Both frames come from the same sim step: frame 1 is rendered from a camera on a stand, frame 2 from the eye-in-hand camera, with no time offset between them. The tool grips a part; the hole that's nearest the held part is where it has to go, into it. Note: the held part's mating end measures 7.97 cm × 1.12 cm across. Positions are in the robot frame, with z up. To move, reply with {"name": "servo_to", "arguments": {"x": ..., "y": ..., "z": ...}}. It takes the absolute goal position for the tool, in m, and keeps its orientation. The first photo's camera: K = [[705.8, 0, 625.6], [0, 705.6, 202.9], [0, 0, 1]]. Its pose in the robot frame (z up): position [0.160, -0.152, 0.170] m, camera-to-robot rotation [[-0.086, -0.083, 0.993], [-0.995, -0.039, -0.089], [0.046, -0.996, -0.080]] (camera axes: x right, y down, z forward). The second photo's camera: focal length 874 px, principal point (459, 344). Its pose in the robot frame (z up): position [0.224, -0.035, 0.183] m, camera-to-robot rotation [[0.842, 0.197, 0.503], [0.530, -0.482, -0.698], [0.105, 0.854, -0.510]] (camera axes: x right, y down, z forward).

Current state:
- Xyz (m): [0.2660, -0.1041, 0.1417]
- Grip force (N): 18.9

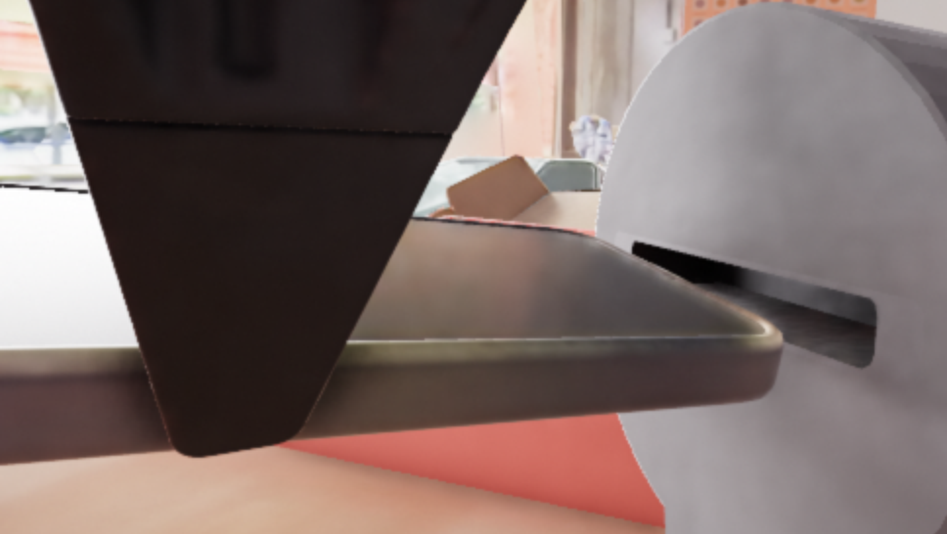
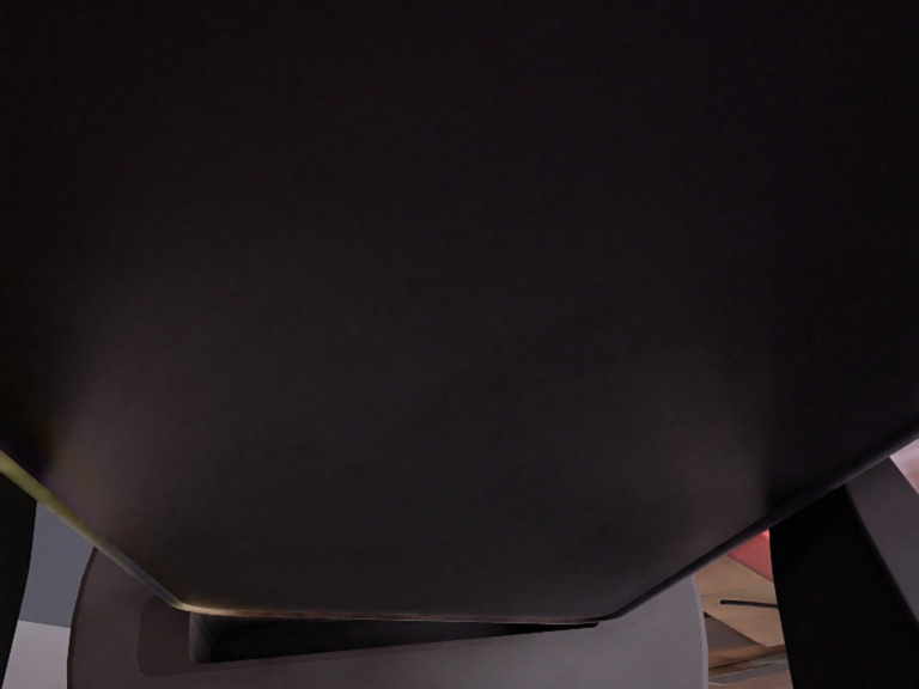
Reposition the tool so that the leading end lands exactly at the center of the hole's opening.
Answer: {"name": "servo_to", "arguments": {"x": 0.2734, "y": -0.1179, "z": 0.1414}}
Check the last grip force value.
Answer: 18.9 N
